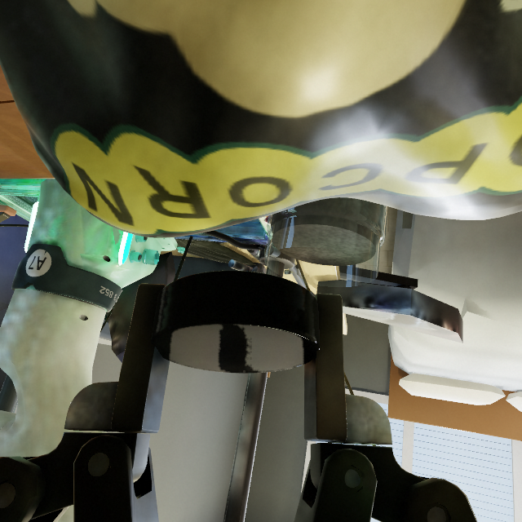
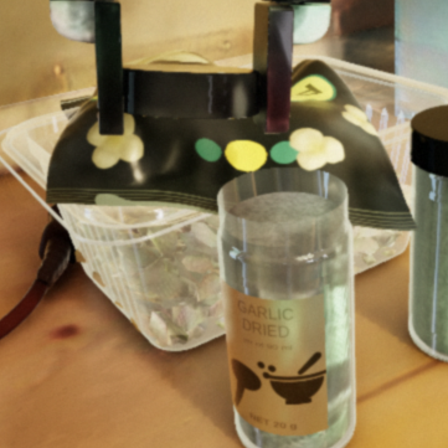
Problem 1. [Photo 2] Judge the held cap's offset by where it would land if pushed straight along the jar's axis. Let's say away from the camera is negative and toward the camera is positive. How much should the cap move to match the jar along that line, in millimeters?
+17.1 mm
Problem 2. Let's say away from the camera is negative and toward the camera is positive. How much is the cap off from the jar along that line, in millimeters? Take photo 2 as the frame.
-17.1 mm
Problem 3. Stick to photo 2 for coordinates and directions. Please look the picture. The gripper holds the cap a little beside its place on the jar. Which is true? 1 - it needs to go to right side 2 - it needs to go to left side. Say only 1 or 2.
1
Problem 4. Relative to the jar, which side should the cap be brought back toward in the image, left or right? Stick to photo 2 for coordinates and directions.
Right
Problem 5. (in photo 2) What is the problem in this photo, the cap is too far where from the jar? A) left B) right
A
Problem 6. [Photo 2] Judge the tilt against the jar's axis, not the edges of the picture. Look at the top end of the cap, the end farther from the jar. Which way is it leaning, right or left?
Right
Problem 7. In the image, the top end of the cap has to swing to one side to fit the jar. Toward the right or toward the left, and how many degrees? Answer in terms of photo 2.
Toward the left, 7°
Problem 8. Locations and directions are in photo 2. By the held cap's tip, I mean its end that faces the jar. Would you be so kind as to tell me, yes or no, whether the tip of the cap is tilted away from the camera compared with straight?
No
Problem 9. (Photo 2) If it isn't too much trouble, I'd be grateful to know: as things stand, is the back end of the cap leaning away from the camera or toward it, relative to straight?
Away
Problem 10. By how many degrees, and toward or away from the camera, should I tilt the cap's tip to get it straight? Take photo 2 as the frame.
12 degrees, away from the camera.
